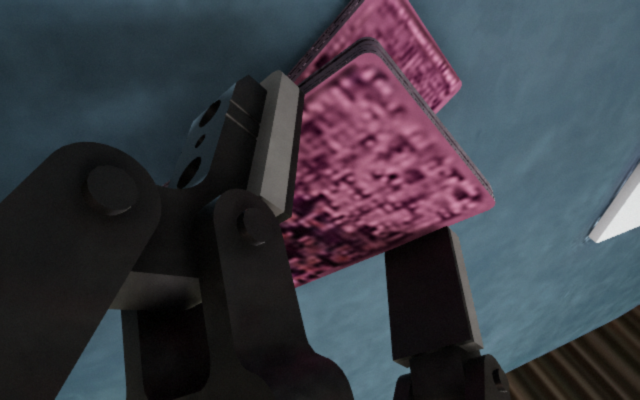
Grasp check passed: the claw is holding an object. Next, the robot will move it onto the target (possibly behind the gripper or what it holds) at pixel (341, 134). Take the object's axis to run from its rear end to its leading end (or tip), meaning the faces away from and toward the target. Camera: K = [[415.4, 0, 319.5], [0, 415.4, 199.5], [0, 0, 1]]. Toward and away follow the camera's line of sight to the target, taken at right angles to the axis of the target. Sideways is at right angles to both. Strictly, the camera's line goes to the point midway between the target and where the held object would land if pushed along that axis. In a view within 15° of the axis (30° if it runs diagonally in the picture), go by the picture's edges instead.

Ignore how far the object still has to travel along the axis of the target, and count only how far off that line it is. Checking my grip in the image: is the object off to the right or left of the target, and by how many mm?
Left, 22.5 mm
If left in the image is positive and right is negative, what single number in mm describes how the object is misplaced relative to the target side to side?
+22.5 mm
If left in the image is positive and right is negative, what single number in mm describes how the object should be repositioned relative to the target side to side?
-22.5 mm
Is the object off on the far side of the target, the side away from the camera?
No
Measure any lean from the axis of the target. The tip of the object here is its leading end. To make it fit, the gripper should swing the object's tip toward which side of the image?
Left
